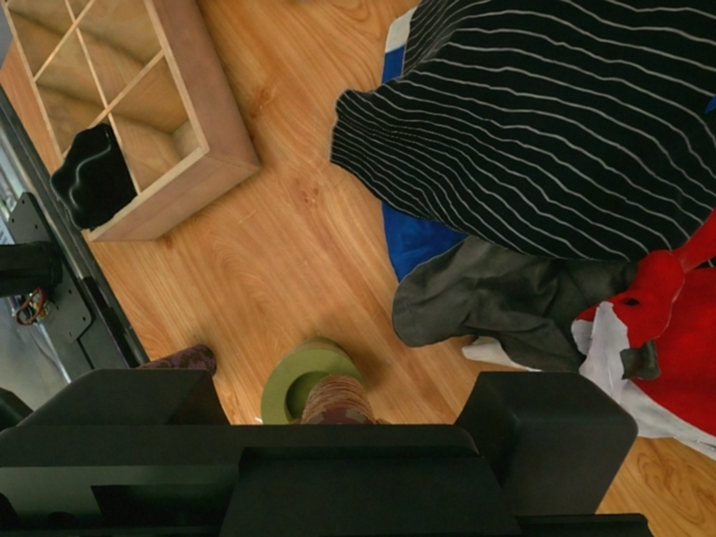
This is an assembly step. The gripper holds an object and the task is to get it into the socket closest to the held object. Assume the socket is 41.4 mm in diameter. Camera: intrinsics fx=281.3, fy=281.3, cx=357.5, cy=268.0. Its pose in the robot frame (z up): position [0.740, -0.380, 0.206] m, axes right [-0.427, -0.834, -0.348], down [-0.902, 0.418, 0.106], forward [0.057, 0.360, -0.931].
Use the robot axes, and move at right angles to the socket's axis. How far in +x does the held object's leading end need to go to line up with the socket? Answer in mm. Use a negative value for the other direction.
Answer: 6

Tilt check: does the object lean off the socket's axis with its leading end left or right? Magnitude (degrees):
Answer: right, 4°

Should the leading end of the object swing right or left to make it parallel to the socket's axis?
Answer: left

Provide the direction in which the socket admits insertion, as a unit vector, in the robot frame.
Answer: [0.00, 0.54, -0.84]

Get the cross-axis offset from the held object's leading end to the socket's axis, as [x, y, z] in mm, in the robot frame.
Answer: [5.8, 10.9, 7.0]

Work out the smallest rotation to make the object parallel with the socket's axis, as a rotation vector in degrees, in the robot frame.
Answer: [4, -2, -1]

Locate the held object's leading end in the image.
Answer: (337, 405)

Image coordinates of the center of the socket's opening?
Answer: (315, 402)

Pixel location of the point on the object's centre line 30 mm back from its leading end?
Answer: (337, 423)

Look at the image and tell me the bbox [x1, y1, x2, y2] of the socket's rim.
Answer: [283, 370, 345, 435]

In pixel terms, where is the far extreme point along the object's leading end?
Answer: (341, 437)

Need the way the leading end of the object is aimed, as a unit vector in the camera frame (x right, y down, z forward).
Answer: [-0.08, 0.15, 0.99]

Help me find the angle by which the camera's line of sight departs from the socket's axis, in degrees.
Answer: 17°

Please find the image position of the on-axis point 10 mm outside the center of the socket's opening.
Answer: (315, 407)

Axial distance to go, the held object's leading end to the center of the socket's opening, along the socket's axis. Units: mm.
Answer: 9 mm

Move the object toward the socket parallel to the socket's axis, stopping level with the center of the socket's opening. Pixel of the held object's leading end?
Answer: (336, 400)
